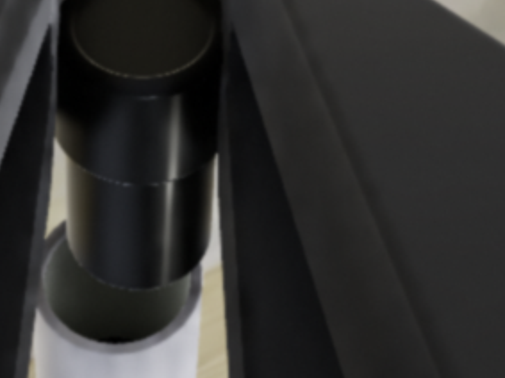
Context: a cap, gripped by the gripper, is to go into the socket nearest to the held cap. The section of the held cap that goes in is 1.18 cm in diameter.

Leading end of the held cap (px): [139, 232]
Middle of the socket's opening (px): [117, 274]
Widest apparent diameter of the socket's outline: 148 px
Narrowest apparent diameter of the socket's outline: 129 px
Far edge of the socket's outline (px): [118, 211]
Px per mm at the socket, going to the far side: 10.8
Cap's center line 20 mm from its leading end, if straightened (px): [143, 74]
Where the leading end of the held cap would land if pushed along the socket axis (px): [138, 254]
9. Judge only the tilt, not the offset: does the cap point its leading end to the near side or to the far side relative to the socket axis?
Near side
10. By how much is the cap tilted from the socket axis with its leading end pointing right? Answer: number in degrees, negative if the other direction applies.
0
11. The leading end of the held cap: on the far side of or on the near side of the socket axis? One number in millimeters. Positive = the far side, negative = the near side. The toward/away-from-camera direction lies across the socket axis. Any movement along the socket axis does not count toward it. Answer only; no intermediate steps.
1.9
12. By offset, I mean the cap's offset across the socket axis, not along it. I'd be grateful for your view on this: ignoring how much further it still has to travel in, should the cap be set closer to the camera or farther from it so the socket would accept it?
closer
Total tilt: 4°
